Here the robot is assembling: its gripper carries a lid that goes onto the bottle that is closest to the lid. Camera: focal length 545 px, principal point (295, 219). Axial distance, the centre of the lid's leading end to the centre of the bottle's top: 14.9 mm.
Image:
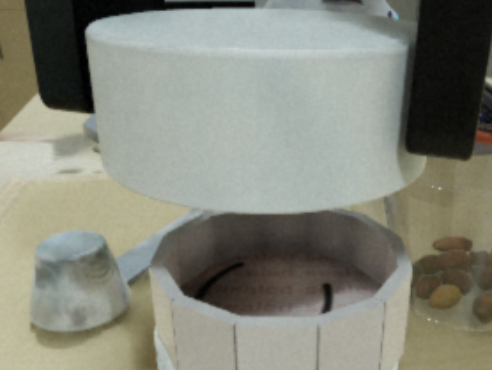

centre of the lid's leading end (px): (266, 148)
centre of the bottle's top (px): (282, 250)
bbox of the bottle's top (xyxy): [149, 200, 412, 326]
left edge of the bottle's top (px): (151, 252)
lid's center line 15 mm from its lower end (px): (265, 38)
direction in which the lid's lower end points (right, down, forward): [-0.02, 0.90, 0.43]
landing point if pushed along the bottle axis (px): (267, 242)
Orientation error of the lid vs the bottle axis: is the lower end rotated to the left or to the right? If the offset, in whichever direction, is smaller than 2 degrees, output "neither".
neither
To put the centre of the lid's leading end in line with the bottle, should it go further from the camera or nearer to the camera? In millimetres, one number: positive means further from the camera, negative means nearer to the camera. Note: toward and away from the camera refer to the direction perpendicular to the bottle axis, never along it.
-2.7
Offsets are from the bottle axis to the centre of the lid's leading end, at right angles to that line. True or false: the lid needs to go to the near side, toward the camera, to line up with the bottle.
True
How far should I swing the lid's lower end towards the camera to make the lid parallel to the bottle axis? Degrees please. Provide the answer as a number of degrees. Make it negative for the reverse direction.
1
